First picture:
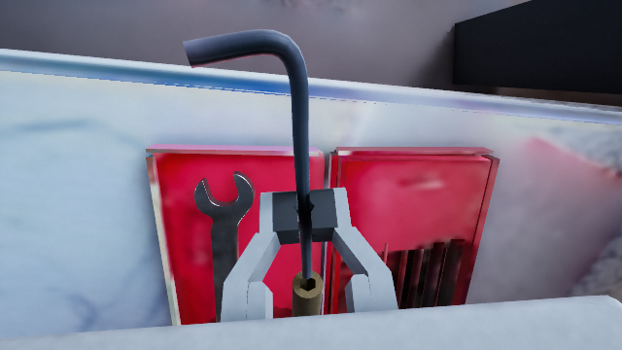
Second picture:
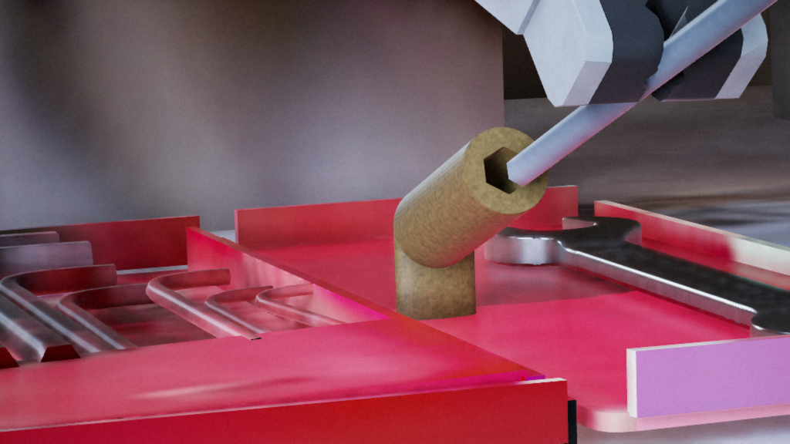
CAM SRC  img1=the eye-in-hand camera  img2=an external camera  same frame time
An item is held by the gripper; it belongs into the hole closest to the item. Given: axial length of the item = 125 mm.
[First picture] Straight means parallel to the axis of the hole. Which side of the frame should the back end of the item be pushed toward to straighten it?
Right
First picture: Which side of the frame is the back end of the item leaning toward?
Left
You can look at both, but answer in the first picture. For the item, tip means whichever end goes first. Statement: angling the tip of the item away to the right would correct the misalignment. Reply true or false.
false
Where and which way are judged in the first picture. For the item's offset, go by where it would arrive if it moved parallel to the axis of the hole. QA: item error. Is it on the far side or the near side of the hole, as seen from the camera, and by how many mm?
Far side, 1.8 mm
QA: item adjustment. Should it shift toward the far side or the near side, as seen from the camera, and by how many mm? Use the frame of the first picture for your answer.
Near side, 1.8 mm
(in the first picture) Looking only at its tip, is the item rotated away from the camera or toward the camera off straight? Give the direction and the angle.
Away from the camera, 2°
